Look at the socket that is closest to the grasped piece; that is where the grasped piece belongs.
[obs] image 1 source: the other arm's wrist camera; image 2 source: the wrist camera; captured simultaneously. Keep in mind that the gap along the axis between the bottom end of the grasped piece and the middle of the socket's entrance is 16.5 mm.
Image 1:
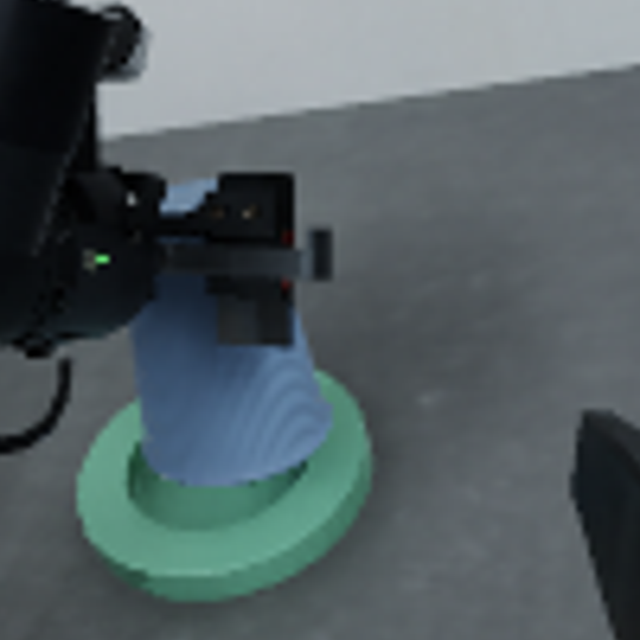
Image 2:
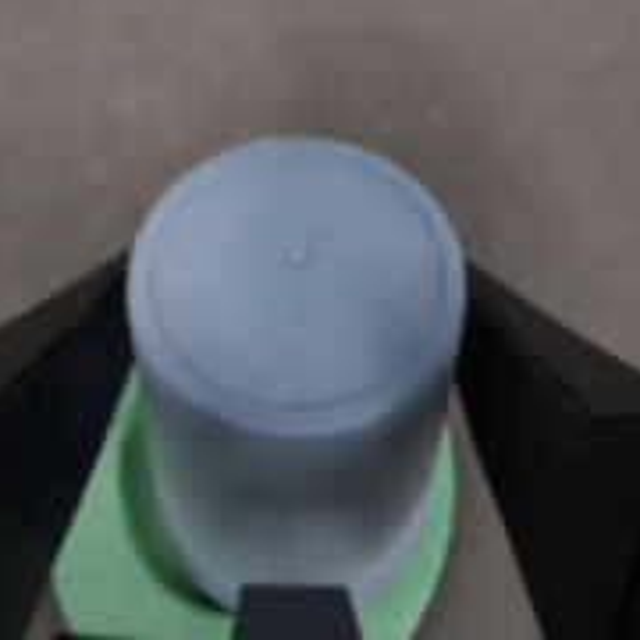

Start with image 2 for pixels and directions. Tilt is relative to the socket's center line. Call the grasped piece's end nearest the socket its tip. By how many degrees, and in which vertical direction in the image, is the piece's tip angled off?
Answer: 12° down
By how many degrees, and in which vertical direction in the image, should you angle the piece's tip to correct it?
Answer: 12° up
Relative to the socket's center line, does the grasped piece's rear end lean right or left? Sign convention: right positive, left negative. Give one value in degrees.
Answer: 0
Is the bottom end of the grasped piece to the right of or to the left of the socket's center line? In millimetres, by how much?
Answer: Right, 14 mm
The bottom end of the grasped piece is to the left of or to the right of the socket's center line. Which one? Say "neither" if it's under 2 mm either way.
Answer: Right
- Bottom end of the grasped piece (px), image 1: (236, 431)
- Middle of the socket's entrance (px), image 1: (217, 456)
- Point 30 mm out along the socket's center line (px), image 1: (198, 407)
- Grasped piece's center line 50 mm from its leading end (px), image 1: (213, 330)
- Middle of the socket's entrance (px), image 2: (251, 449)
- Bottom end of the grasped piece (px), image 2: (294, 443)
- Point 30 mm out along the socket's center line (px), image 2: (244, 441)
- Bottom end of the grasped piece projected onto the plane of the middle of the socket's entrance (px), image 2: (294, 447)
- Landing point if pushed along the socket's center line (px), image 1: (246, 458)
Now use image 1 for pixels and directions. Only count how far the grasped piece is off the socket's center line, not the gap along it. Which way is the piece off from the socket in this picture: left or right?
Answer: right
